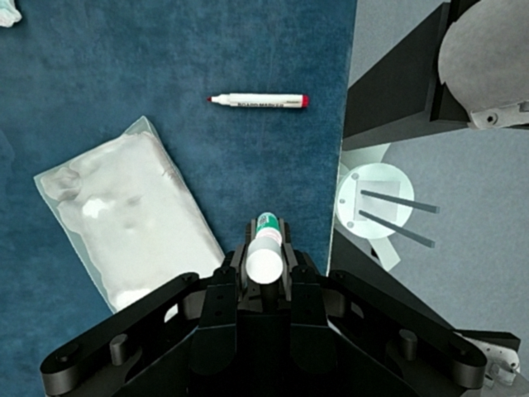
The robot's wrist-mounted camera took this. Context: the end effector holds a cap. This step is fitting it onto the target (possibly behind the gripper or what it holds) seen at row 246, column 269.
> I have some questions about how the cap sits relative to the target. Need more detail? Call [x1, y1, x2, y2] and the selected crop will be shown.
[220, 190, 320, 290]
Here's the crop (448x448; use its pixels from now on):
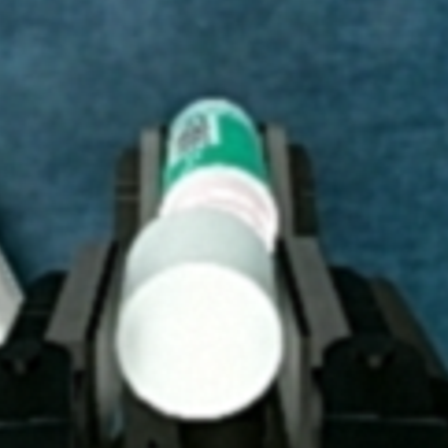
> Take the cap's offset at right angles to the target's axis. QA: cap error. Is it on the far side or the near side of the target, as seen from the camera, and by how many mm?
Near side, 4.9 mm
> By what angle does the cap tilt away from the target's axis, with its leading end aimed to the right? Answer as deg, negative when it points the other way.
1
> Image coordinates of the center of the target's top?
(220, 249)
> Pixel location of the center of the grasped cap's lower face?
(199, 276)
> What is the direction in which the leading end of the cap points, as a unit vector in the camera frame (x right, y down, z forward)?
[0.00, -0.17, 0.98]
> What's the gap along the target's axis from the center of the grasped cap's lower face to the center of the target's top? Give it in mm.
24.5 mm
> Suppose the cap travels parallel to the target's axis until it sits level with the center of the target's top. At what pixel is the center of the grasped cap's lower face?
(198, 228)
